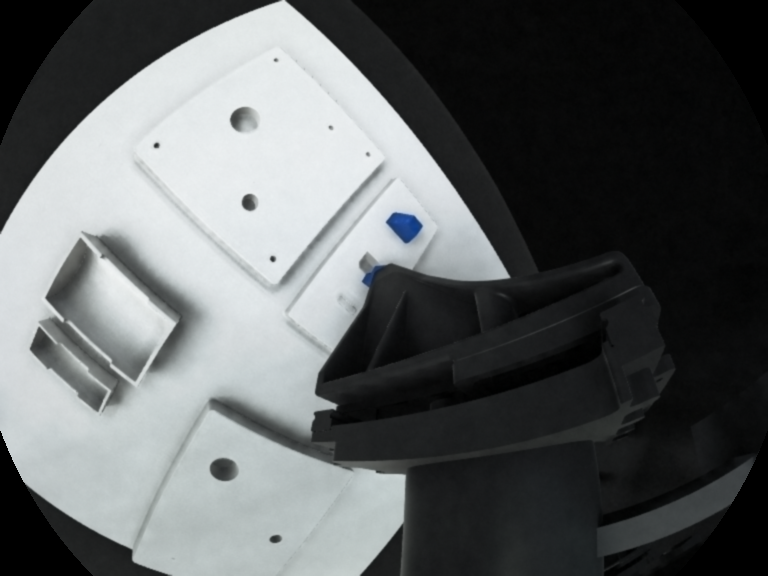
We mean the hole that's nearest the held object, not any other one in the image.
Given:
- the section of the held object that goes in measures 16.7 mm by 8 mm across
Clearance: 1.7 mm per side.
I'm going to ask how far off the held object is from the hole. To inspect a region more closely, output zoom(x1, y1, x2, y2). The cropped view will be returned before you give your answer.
zoom(310, 220, 420, 330)
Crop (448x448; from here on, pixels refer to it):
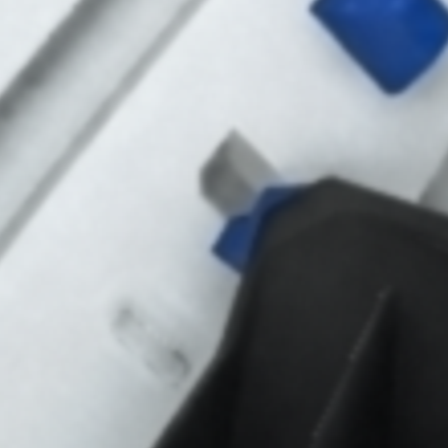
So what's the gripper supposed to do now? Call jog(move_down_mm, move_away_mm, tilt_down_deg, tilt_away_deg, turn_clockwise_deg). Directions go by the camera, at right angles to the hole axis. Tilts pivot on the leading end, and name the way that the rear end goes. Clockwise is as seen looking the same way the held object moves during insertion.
jog(-9.3, 0.6, 0, -4, 5)
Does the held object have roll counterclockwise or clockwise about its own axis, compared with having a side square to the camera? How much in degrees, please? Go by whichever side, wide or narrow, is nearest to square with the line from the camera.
clockwise, 32°
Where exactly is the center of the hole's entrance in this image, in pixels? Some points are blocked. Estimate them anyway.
[257, 198]
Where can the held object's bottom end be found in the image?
[260, 260]
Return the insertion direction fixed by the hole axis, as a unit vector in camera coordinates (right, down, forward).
[-0.58, -0.03, 0.82]
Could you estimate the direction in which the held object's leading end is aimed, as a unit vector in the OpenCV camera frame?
[-0.63, -0.03, 0.78]
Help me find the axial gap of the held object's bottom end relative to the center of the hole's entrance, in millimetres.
1.6 mm
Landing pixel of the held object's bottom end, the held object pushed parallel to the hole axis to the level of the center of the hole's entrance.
[254, 260]
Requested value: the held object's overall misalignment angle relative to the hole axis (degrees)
4°
